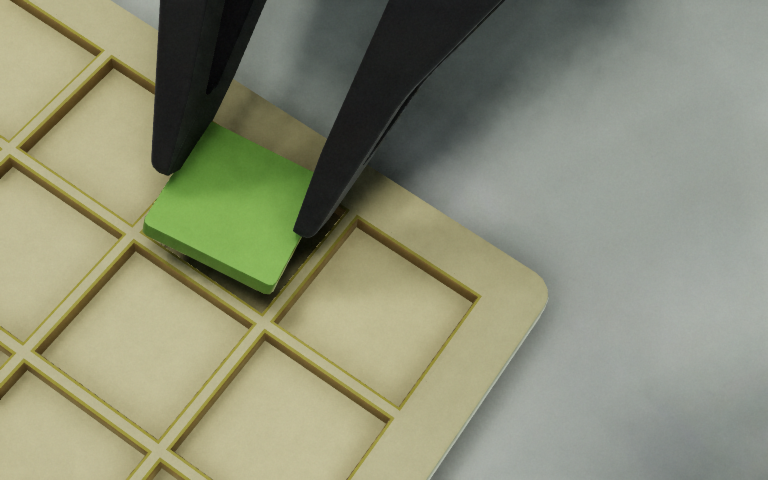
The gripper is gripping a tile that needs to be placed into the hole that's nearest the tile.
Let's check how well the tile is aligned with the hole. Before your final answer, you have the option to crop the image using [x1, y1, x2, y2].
[30, 70, 430, 470]
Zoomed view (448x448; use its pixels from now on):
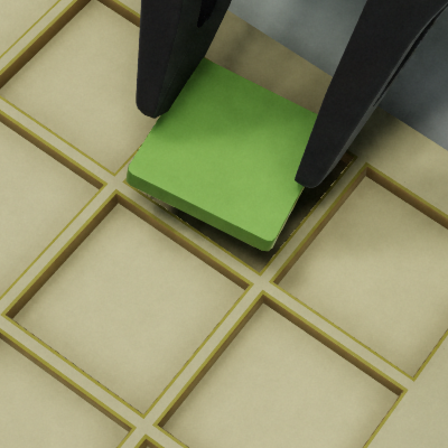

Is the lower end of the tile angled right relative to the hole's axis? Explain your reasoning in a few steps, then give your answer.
Lower end at [230, 158]
10 mm back along its center line: [240, 125]
If it were straight, that would be at [229, 126]
The difference has a component of 10.8 px right
At about 6.61 px/mm, that's 10.8 / 6.61 = 1.6 mm
Its top leans asin(1.6 / 10) = 9° that way, so its lower end points left
Answer: no

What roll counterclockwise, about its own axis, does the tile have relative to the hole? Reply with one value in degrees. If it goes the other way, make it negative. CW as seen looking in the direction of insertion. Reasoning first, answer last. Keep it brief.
Across its lower end, its midline runs from [160, 123] to [301, 193]
Matched to the hole, that would run from [169, 112] to [293, 204]
So it's rolled about 12° counterclockwise
Answer: 12

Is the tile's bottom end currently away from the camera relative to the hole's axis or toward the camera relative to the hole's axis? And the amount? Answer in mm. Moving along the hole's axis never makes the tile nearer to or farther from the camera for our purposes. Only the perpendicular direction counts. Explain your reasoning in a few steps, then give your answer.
Lower end at [230, 158], hole at [242, 169]
Gap along the axis ≈ 6.1 mm
Pushed straight in, it lands at [231, 176]
Its miss has a component of 6.6 px toward the camera
Scale that way ≈ 5.41 px/mm
Offset = 6.6 / 5.41 = 1.2 mm
Answer: toward, 1.2 mm

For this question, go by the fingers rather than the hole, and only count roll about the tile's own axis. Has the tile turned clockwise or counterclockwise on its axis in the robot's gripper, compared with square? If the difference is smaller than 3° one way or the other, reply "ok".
ok

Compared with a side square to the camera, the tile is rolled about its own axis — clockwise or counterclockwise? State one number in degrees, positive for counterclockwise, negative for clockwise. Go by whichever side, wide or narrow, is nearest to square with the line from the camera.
-11
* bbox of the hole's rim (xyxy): [127, 73, 353, 272]
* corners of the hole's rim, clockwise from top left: [225, 73], [353, 157], [259, 272], [127, 181]
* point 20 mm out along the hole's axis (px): [241, 106]
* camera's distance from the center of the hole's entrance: 21.2 cm
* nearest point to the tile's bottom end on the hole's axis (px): [241, 151]
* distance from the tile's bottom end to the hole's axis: 2.1 mm
